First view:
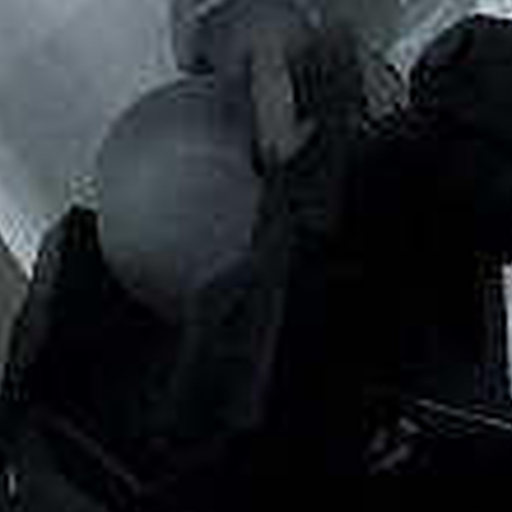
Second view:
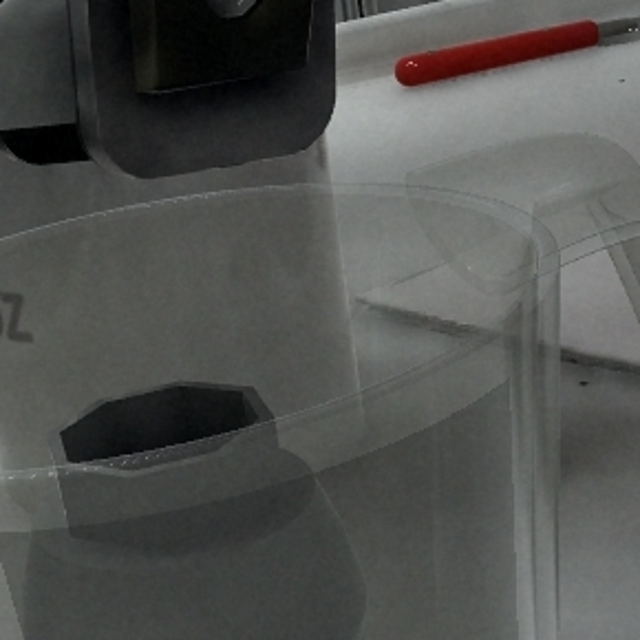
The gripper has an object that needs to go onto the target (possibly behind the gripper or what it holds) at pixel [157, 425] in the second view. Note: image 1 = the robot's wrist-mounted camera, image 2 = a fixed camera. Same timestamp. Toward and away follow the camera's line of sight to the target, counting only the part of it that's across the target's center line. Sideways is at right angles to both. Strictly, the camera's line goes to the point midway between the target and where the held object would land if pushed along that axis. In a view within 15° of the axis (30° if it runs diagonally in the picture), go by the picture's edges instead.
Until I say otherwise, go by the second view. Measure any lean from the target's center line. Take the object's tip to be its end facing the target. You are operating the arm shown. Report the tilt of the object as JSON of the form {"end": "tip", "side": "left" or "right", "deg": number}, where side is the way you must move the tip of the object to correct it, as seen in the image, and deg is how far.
{"end": "tip", "side": "right", "deg": 6}

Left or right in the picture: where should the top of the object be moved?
Left

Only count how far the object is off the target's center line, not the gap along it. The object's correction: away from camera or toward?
Away from the camera.

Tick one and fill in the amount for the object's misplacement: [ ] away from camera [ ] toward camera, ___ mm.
Toward camera, 1.7 mm

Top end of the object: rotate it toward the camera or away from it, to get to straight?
Toward

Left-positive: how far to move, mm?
4.1 mm

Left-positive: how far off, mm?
-4.1 mm
